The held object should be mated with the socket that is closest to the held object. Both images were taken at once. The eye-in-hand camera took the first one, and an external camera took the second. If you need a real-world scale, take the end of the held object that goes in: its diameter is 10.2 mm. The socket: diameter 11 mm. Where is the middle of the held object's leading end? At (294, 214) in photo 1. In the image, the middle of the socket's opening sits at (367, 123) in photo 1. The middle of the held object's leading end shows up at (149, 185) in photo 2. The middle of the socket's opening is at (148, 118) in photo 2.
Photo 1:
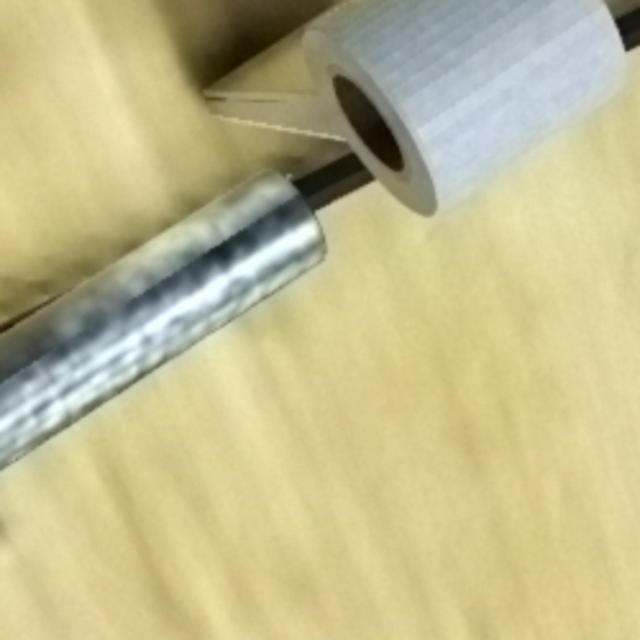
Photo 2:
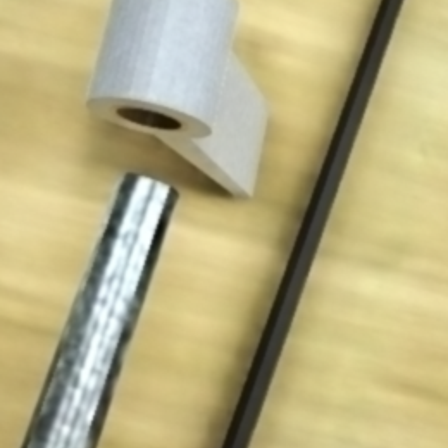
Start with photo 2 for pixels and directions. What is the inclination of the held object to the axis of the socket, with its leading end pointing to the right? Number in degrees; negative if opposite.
6
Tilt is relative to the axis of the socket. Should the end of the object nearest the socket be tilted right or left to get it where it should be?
left
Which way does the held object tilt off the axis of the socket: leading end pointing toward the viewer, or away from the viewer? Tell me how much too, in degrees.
Away, 6°
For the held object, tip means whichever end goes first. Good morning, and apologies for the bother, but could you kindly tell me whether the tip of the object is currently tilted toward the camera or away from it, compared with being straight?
Away
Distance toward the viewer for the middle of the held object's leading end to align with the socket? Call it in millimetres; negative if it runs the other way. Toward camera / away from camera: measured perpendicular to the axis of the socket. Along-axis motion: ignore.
-2.1
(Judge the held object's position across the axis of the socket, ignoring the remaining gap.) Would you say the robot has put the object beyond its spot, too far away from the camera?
No
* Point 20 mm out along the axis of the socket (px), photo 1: (195, 238)
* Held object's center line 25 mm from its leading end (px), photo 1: (75, 353)
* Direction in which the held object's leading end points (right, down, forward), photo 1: [0.83, -0.47, 0.29]
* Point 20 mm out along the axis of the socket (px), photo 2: (120, 239)
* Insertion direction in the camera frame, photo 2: [0.21, -0.94, 0.28]
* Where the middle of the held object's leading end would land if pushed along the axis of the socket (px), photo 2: (164, 119)
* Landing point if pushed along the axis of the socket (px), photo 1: (387, 151)
